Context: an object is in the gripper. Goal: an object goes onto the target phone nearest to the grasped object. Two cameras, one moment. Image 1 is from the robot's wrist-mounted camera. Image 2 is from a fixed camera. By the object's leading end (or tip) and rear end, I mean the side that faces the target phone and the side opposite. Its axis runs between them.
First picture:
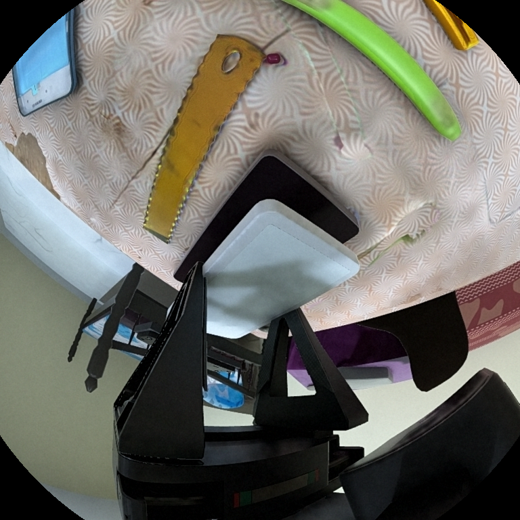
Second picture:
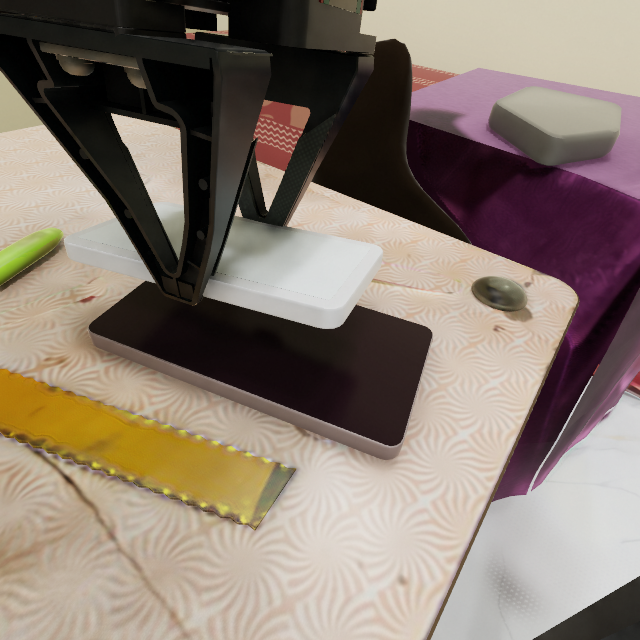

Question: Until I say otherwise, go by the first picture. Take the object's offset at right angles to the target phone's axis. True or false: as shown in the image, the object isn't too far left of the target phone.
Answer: True

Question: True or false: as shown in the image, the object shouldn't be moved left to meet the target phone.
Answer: False

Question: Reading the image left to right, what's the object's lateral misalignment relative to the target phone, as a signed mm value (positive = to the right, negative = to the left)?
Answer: +2.3 mm

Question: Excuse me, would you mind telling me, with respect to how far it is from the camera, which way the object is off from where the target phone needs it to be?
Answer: Too near the camera

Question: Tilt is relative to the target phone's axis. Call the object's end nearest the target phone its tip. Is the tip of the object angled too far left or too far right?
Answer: Too far left

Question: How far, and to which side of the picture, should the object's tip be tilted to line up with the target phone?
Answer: 9° to the right
